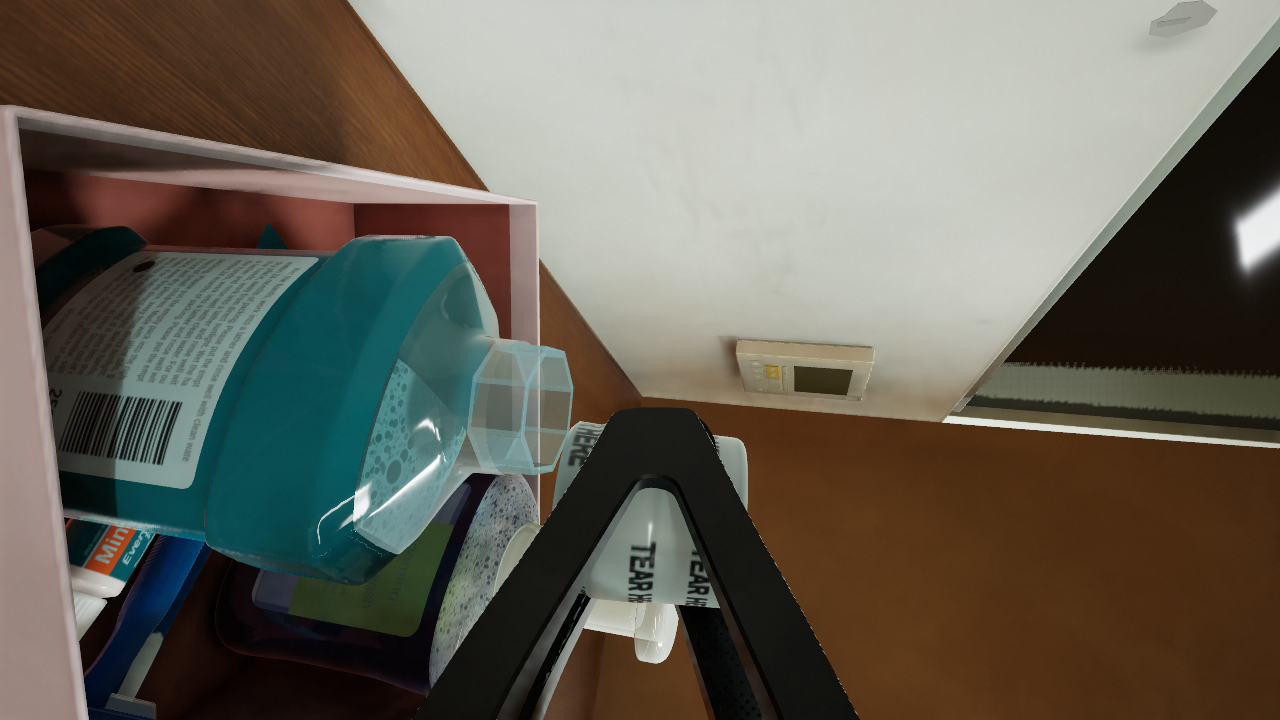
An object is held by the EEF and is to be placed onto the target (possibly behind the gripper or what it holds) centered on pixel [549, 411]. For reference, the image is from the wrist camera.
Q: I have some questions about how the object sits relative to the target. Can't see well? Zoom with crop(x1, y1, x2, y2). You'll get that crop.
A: crop(270, 140, 850, 720)
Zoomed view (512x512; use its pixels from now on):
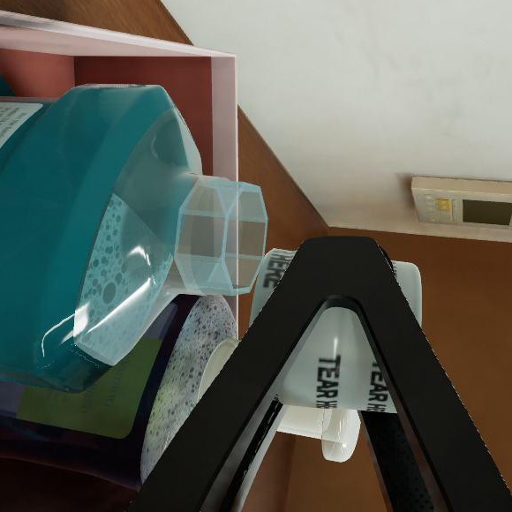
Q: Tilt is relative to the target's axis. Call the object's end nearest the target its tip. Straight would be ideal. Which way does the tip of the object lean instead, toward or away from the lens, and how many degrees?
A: Toward the lens, 11°
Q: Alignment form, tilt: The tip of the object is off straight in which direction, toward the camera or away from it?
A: The tip is off straight by 11° toward the camera.
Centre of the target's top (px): (246, 239)
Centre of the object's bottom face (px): (261, 321)
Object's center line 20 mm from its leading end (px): (353, 330)
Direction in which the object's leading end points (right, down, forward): [-0.99, -0.09, 0.06]
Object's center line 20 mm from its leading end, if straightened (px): (351, 333)
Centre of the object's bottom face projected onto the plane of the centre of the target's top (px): (234, 317)
